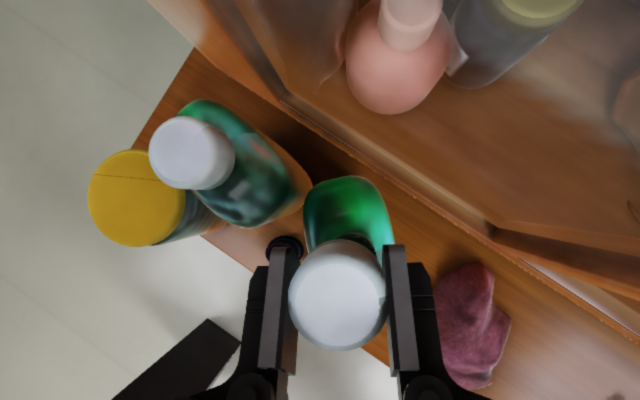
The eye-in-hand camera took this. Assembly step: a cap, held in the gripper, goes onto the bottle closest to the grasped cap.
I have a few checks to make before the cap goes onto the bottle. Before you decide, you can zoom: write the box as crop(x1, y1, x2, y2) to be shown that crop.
crop(250, 210, 390, 350)
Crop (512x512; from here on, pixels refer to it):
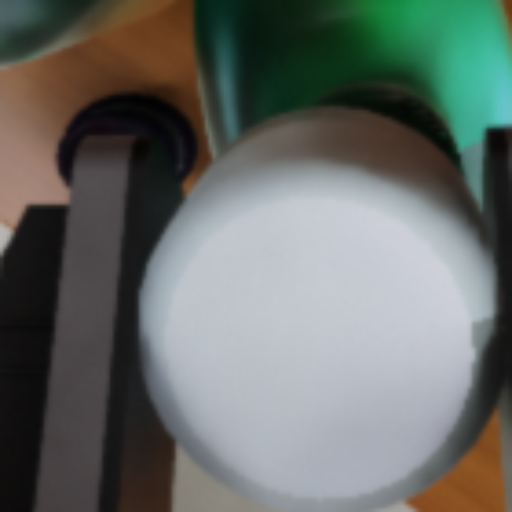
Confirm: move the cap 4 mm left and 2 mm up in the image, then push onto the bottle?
No. That move goes the wrong way. Swing the cap's back end 3.7 degrees up in the image, pivoting on its leading end. Move the cap 4 mm right and 2 mm up in the image. Then guide it straight on.
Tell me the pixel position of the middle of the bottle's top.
(370, 204)
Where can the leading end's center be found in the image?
(332, 261)
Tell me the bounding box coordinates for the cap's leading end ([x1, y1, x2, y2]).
[177, 106, 491, 414]
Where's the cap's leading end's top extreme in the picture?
(331, 106)
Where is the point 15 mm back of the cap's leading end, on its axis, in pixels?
(323, 312)
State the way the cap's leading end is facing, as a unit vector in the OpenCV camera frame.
[0.11, -0.07, 0.99]
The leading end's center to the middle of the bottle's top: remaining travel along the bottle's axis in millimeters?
Can't tell exactly from nearly end-on: roughly 15 to 31 mm. A side view would settle it.
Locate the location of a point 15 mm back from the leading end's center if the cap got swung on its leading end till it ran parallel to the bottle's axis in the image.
(327, 301)
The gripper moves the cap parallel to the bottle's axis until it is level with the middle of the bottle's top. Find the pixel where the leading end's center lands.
(336, 225)
